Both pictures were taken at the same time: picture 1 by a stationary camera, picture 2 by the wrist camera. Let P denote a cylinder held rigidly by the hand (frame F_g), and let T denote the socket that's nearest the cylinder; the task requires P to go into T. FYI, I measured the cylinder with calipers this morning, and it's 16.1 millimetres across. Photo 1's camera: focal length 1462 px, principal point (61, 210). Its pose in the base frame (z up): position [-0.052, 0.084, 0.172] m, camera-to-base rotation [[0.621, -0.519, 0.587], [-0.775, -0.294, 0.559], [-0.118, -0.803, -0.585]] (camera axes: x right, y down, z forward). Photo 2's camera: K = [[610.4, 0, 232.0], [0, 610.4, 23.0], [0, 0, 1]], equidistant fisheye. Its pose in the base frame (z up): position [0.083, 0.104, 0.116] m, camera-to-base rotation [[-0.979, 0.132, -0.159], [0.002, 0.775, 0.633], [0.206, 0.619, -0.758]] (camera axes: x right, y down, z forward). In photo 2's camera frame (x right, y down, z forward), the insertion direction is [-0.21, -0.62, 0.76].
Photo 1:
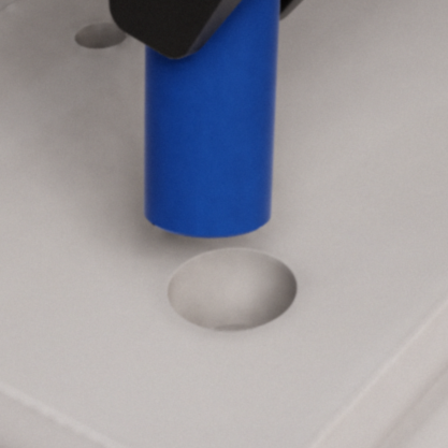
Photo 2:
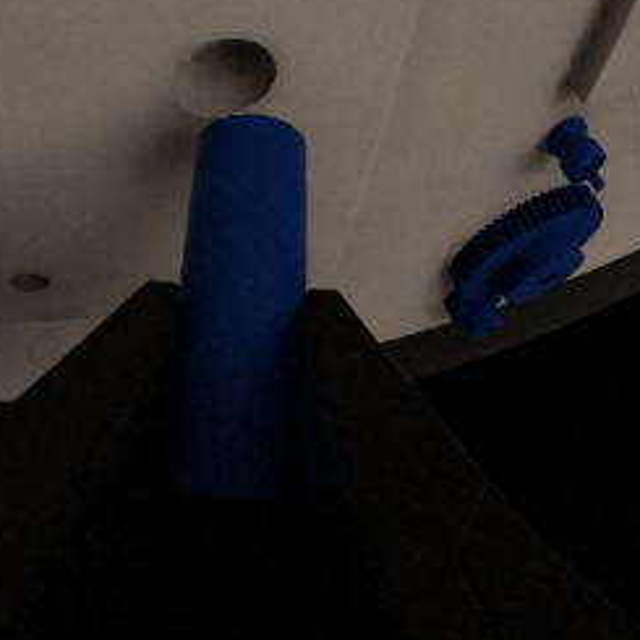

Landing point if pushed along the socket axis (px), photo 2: (234, 87)
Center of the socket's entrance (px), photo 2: (224, 80)
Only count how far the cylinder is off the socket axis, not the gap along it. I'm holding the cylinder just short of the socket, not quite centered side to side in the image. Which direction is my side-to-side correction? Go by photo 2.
Leftward.
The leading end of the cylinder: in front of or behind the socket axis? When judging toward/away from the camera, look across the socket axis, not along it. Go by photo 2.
Behind
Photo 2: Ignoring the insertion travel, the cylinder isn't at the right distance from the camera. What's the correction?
Bring it closer to the camera.
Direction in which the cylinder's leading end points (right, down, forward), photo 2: [0.07, -0.70, 0.72]
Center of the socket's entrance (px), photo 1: (231, 287)
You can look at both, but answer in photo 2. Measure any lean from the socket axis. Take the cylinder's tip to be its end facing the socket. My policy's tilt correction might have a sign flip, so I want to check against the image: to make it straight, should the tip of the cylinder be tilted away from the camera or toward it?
The tip should be tilted away from the camera.
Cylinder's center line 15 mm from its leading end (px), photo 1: (209, 102)
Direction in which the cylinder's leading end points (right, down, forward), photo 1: [0.01, 0.94, 0.35]
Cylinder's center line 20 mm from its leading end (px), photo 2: (244, 269)
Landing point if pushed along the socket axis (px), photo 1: (212, 289)
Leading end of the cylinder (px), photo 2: (251, 144)
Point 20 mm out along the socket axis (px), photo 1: (223, 162)
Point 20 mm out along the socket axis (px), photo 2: (253, 181)
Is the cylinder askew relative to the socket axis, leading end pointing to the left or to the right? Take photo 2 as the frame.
Right
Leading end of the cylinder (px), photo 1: (207, 216)
